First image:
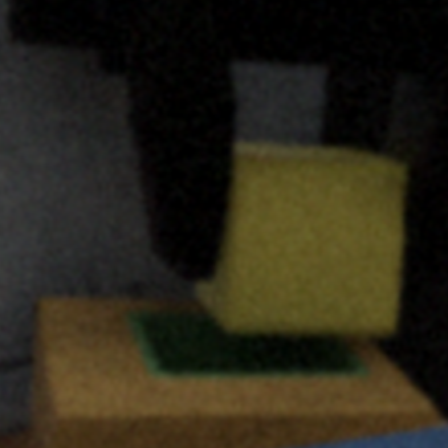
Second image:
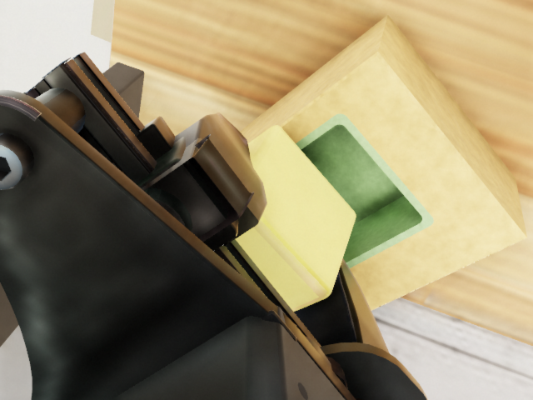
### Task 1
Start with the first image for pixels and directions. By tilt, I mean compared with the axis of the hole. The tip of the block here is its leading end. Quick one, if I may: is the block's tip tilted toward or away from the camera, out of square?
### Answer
Toward

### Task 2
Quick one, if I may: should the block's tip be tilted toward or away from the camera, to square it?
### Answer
Away

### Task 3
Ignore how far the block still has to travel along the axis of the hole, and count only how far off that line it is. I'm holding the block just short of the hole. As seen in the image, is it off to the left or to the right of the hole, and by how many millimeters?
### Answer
To the right, 8.2 mm

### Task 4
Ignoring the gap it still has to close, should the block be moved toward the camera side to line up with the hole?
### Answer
Yes

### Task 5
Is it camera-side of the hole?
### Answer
No.
